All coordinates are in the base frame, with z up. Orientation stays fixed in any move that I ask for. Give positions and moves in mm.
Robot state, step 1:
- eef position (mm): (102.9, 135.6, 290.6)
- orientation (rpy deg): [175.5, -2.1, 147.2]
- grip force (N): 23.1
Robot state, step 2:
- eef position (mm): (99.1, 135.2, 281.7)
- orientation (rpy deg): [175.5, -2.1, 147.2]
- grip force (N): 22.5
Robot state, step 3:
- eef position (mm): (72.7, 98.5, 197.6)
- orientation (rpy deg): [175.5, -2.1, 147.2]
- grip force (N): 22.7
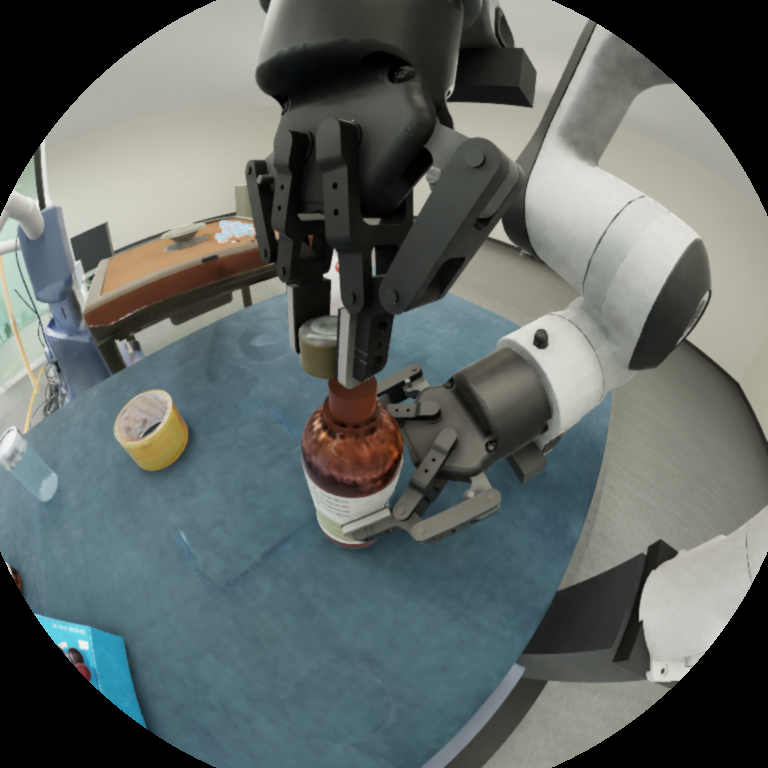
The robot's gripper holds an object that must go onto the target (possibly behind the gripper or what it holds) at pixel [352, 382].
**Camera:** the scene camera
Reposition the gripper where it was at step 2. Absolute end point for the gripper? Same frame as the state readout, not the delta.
(99.1, 135.2, 281.7)

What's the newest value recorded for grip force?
22.7 N

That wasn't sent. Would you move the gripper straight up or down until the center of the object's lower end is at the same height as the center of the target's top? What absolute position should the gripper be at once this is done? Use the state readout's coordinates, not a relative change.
(72.7, 98.5, 187.4)
